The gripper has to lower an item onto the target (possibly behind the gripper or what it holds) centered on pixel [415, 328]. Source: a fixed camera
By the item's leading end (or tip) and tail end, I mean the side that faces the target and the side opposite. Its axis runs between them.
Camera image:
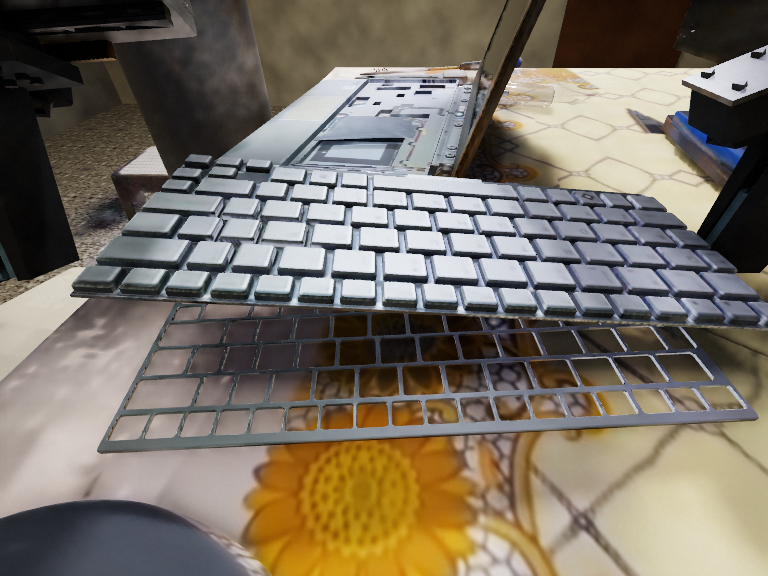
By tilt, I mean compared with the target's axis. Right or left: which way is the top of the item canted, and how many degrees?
Right, 7.3 degrees
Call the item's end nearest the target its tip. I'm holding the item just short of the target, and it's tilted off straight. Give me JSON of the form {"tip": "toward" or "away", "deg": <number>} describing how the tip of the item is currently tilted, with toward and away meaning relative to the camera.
{"tip": "toward", "deg": 1.5}
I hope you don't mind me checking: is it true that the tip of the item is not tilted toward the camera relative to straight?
No
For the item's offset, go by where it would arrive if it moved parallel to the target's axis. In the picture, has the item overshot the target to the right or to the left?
It has overshot to the right.
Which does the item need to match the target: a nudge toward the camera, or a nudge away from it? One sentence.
It needs a nudge toward the camera.
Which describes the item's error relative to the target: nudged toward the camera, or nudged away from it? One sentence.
It's nudged away from the camera.
